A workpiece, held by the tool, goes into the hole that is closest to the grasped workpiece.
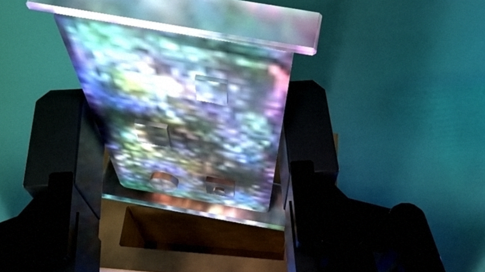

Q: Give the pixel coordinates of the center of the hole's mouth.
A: (205, 232)
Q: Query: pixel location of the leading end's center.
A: (197, 193)
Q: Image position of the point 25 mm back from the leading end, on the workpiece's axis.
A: (190, 141)
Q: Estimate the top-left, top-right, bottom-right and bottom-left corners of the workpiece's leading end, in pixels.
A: (110, 156), (295, 189), (288, 232), (97, 197)
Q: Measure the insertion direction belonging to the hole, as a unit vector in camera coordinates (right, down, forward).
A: [0.00, 0.45, 0.90]
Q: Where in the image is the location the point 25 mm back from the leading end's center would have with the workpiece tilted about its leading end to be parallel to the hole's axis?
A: (187, 145)
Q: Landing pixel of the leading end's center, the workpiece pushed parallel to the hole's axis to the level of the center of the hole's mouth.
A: (203, 227)
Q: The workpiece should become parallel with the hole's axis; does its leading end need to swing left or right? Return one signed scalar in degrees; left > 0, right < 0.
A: -2
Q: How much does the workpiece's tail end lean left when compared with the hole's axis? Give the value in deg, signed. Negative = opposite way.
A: -2
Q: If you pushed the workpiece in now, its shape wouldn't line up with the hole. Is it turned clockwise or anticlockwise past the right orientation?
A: It's turned clockwise past it.
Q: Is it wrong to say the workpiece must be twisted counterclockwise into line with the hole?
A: No
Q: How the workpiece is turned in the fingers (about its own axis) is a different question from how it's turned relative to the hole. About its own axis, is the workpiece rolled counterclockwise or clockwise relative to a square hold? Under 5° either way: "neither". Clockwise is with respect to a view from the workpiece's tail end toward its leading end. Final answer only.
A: Clockwise
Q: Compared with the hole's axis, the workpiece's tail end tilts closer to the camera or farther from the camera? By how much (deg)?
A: 1° farther
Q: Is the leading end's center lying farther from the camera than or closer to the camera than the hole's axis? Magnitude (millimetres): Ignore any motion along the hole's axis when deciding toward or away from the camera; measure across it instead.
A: 2 mm farther
